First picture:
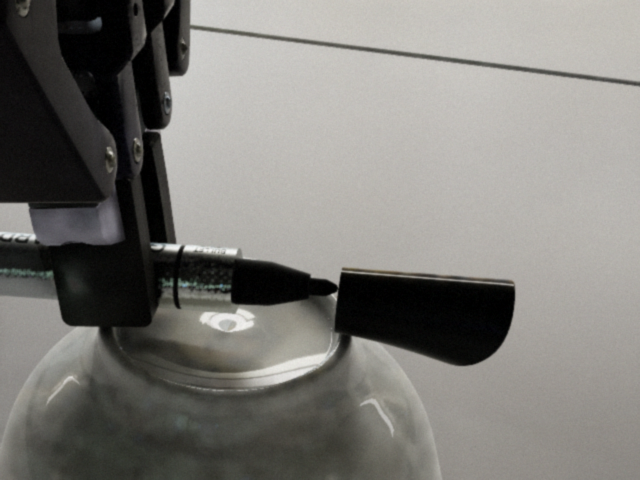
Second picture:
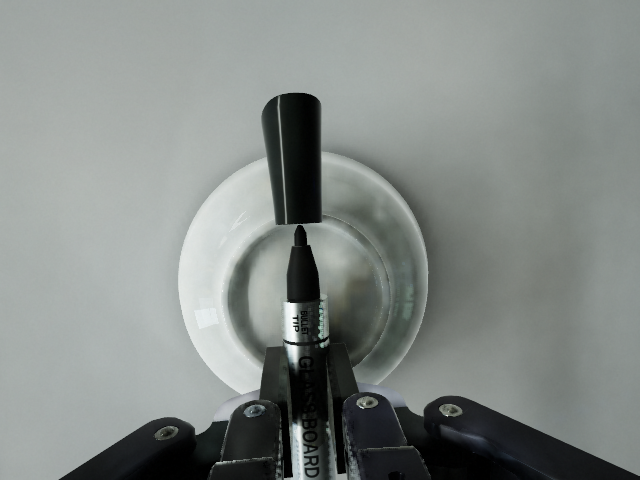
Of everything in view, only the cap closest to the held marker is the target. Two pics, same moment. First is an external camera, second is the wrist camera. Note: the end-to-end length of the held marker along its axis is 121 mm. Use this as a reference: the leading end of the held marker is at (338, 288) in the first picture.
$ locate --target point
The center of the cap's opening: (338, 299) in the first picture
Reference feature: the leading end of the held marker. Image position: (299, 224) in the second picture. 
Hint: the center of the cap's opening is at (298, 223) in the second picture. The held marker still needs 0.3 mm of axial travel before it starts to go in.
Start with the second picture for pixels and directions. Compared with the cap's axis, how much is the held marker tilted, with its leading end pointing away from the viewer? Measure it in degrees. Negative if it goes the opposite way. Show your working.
Leading end at (299, 224)
50 mm back along its center line: (307, 375)
If it were straight, that would be at (307, 378)
The difference has a component of 2.8 px away from the viewer
At about 1.09 px/mm, that's 2.8 / 1.09 = 2.6 mm
Its tail end leans asin(2.6 / 50) = 3° that way, so its leading end points toward the viewer
Answer: -3

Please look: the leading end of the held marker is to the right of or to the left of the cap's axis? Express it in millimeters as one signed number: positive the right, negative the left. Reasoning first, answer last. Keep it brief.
Leading end at (299, 224), cap at (298, 223)
Gap along the axis ≈ 0.3 mm
Pushed straight in, it lands at (299, 223)
Its miss has a component of 0.9 px to the right
Scale that way ≈ 3.08 px/mm
Offset = 0.9 / 3.08 = 0.3 mm
Answer: 0.3

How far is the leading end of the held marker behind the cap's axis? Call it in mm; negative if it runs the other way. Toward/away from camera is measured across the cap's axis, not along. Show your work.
The second picture: leading end at (299, 224), cap at (298, 223)
The first picture: leading end at (338, 288), cap at (338, 299)
Let g be the gap along the axis, d the offset away from the second picture's camera, and s the offset to the right in the second picture
s ≈ 0.3 mm
In the second picture it looks 0.3 mm out along the axis: 1.0 g + 0.01 d = 0.3
In the first picture it looks -2.6 mm across the axis (down is positive): 0.84 d + 0.54 s = -2.6
Solving: g = 0.3 mm, d = -3.3 mm
Answer: -3.3
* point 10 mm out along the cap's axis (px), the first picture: (296, 294)
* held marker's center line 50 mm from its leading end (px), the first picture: (127, 273)
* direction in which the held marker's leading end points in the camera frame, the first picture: [0.99, 0.07, -0.10]
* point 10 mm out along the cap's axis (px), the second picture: (300, 254)
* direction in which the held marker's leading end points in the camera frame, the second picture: [-0.05, -1.00, -0.08]
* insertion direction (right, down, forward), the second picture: [-0.05, -1.00, -0.03]
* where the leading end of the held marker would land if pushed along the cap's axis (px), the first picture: (339, 288)
